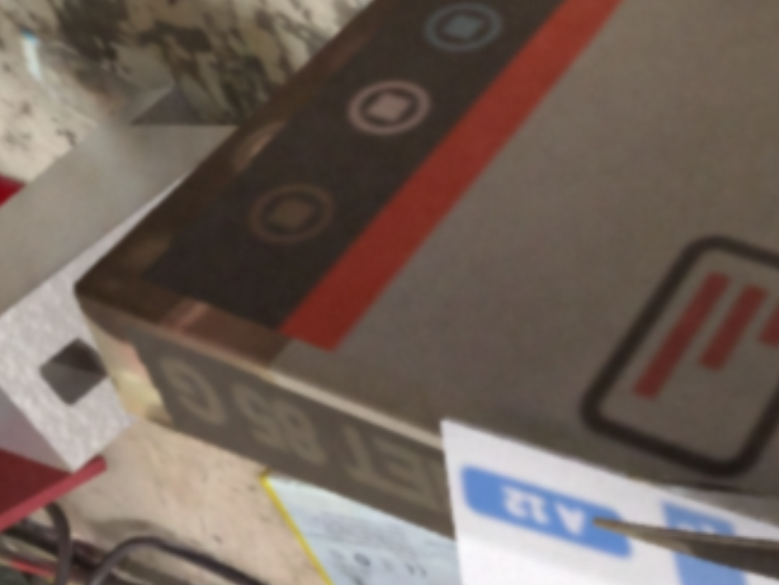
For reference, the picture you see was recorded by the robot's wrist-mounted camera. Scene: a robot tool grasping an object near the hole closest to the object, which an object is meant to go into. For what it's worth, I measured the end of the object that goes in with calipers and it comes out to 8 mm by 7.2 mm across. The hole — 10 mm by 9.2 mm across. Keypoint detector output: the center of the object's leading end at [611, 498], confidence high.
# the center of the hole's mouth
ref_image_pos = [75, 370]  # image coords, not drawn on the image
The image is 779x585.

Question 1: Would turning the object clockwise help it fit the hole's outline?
Yes.

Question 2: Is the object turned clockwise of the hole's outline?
No.

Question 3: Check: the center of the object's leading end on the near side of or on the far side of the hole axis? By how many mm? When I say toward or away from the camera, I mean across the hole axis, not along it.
3.8 mm to the far side

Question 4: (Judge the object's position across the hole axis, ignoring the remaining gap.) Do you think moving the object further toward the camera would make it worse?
No

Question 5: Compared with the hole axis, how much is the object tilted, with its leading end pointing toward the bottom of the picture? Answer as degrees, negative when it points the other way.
1

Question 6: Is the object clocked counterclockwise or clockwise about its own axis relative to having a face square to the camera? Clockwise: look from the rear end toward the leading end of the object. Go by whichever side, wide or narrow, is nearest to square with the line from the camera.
Clockwise

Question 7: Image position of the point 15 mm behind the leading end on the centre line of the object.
[691, 515]

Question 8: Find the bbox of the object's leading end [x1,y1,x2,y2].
[590, 471, 631, 525]

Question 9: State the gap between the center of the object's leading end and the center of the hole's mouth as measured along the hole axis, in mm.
151.1

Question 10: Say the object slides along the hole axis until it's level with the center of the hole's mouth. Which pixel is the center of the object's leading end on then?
[96, 373]
